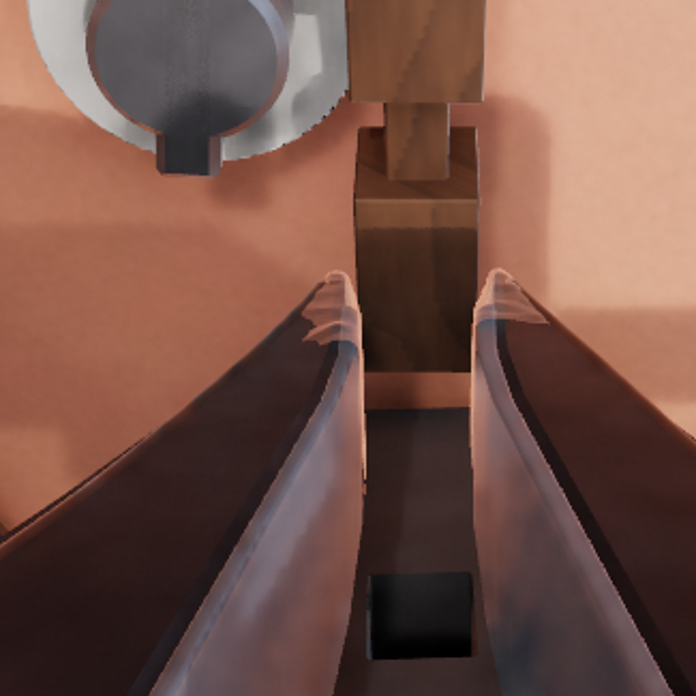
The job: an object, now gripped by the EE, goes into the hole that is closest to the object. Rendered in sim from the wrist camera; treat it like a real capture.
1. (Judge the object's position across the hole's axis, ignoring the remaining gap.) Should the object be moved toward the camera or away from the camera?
toward the camera
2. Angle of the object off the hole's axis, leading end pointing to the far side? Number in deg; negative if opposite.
7
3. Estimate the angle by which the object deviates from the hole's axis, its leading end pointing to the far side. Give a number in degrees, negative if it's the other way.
7
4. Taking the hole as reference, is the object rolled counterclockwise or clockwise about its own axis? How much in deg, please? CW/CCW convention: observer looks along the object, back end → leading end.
clockwise, 2°
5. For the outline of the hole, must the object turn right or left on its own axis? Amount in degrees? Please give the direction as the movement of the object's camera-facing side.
right, 2°
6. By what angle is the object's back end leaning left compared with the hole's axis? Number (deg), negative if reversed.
-1
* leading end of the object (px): (417, 333)
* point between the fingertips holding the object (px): (417, 281)
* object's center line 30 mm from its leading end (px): (416, 53)
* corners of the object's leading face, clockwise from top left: (364, 295), (472, 295), (474, 374), (359, 374)
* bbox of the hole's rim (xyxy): [366, 571, 478, 660]
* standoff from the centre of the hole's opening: 34.3 mm
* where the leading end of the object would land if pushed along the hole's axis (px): (423, 601)
